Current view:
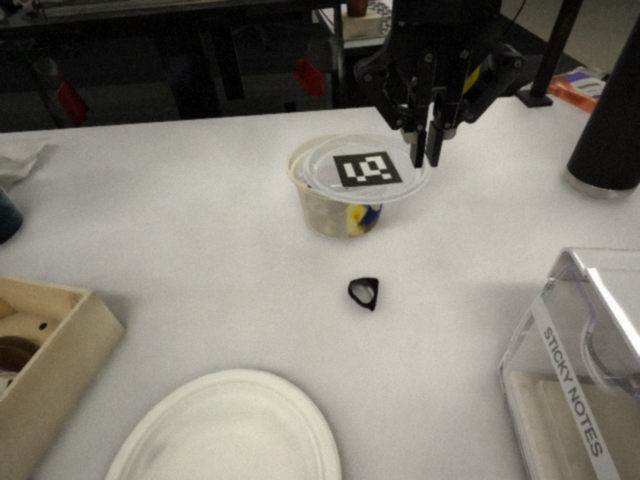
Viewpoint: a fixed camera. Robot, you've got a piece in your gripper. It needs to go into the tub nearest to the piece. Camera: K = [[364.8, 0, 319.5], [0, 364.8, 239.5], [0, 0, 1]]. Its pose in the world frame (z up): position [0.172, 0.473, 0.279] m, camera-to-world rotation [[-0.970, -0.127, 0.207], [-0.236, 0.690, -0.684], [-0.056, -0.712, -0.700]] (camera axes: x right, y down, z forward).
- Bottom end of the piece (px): (365, 171)
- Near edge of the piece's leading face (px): (366, 204)
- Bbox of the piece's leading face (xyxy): [312, 144, 420, 204]
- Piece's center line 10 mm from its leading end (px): (366, 162)
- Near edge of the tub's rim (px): (339, 192)
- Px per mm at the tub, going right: 1.0
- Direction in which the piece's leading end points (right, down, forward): [0.06, 0.72, 0.69]
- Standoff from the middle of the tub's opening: 4 mm
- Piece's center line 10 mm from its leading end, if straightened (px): (366, 162)
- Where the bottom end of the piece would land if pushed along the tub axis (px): (365, 174)
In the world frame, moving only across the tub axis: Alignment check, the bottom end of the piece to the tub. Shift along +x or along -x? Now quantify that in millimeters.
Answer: 28 mm +x
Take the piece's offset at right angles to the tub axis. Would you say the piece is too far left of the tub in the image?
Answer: No
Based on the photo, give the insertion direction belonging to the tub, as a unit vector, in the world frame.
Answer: [0.00, 0.00, -1.00]
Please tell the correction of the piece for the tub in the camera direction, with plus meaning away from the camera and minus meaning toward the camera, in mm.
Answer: +26 mm
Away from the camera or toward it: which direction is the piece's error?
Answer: Toward the camera.
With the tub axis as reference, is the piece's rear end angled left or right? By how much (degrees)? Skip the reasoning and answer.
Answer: 0°
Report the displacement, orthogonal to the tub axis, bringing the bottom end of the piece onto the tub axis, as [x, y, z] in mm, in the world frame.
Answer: [28.2, -21.0, 0.0]
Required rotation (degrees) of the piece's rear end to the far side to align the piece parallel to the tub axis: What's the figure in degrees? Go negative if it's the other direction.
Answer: -1
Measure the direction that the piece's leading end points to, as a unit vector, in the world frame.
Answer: [0.00, 0.01, -1.00]
